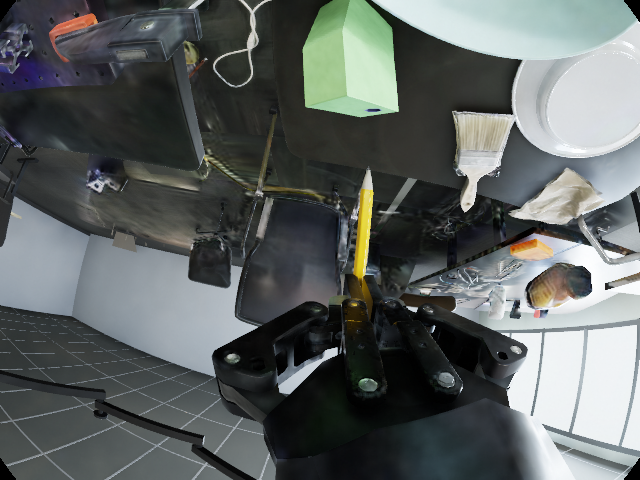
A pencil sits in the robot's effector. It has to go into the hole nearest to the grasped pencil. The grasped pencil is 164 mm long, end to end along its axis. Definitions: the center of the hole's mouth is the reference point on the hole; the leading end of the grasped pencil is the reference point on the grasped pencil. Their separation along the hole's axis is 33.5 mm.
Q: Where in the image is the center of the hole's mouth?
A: [373, 110]
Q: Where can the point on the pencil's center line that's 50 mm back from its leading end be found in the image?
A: [361, 248]
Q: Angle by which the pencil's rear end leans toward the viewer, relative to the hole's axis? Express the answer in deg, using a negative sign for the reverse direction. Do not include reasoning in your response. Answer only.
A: 0
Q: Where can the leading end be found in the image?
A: [368, 165]
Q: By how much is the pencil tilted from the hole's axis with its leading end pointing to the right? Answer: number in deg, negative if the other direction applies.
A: +6
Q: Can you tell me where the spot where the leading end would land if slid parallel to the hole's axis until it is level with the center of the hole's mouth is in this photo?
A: [366, 109]
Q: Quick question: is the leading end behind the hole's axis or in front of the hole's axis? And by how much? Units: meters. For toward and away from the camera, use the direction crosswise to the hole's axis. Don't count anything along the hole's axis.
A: Unclear from this view: somewhere between 0.0120 m in front and 0.0000 m. I'd look again from closer, or from another side.
